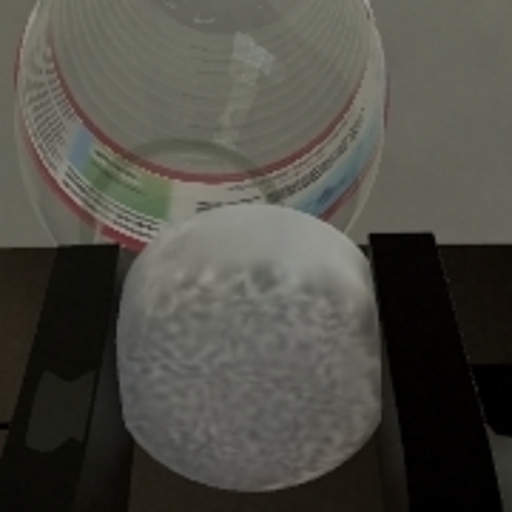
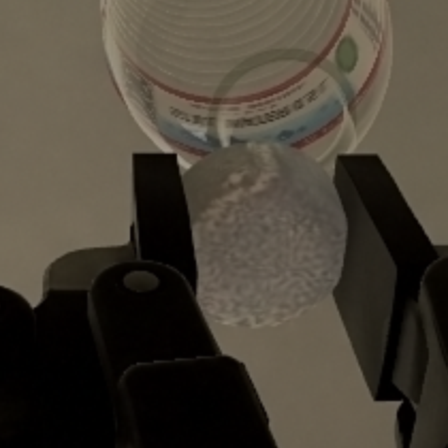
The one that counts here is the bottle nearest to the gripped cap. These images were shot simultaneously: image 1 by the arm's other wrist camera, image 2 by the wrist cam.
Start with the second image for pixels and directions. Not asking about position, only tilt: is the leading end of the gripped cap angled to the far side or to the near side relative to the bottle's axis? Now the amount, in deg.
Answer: Near side, 0.6°
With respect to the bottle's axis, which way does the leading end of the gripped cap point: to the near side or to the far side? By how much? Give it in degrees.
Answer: Near side, 0.6°
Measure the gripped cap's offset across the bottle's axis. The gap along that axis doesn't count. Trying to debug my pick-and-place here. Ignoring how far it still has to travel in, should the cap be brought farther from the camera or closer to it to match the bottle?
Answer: Closer
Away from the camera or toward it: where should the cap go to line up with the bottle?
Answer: Toward it
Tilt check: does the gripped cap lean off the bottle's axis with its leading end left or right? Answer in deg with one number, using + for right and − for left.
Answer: 0.0
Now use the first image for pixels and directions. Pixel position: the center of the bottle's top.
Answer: [179, 276]
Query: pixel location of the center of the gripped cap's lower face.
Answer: [251, 319]
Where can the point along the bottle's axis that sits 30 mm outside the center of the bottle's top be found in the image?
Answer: [158, 440]
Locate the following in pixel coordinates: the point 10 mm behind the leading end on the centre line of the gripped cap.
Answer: [250, 377]
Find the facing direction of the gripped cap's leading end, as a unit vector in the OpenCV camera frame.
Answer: [0.02, -0.42, 0.91]
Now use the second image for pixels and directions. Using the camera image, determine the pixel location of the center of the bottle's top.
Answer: [293, 146]
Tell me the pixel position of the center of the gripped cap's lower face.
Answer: [251, 219]
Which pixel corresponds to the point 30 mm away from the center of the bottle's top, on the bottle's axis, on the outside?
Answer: [327, 236]
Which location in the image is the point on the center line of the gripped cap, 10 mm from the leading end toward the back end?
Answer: [260, 253]
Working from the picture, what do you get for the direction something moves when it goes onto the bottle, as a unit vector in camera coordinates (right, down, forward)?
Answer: [-0.02, -0.38, 0.92]
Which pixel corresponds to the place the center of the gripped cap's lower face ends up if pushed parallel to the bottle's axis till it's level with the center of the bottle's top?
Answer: [238, 170]
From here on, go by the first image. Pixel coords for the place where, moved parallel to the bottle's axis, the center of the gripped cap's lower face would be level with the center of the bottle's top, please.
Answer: [252, 241]
